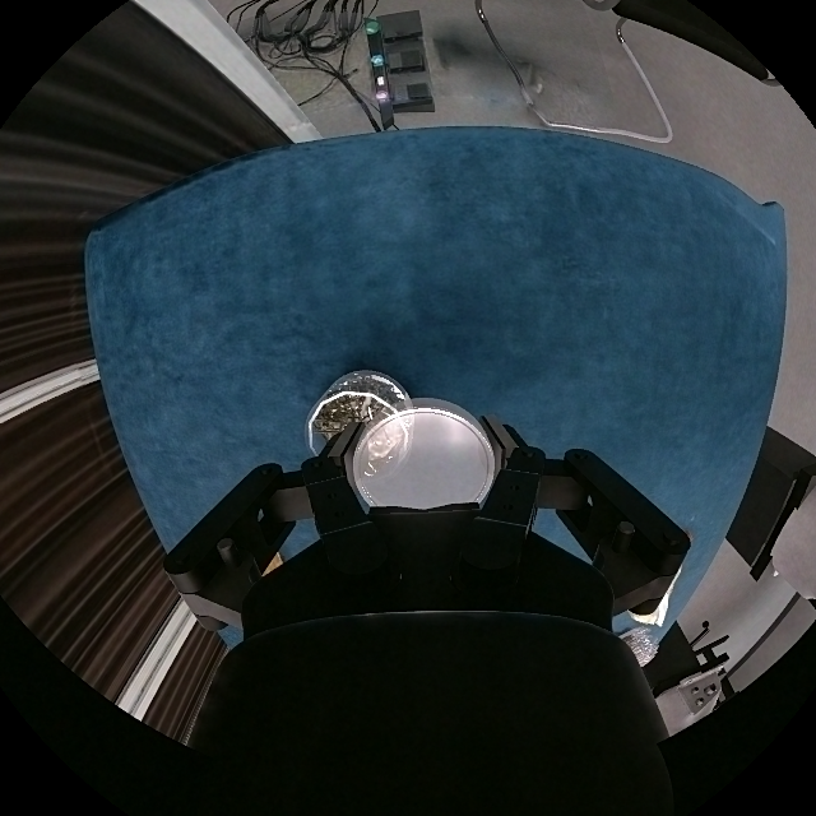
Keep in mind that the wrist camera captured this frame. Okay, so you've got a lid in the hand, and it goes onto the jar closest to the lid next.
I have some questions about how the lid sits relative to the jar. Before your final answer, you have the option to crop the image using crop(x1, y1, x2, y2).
crop(210, 240, 650, 680)
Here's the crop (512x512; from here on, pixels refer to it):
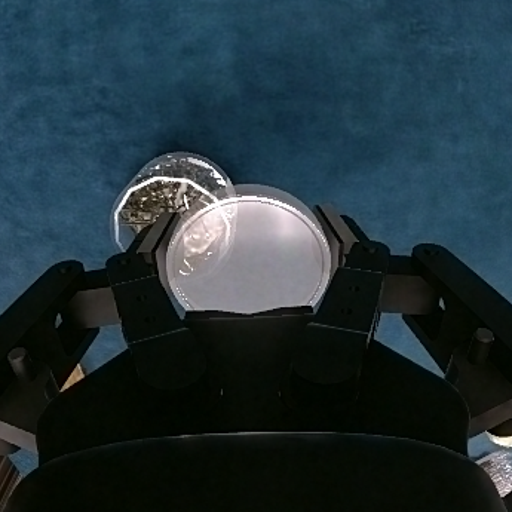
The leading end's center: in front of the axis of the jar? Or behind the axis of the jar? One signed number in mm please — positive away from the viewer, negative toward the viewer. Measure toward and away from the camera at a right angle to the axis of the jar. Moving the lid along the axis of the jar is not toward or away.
-8.5
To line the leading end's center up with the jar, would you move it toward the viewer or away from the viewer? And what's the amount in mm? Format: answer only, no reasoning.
8.5 mm away
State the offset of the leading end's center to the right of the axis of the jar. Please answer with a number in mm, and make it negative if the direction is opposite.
31.7
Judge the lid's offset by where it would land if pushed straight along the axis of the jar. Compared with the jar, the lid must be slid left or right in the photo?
Left
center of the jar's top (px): [170, 233]
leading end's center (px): [248, 259]
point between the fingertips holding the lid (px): [247, 232]
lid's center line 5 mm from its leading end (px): [248, 266]
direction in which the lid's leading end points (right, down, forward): [0.03, -0.35, 0.94]
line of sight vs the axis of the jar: 28.0 deg
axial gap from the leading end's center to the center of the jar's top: 23.4 mm
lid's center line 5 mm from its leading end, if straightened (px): [248, 266]
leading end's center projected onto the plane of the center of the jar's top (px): [248, 231]
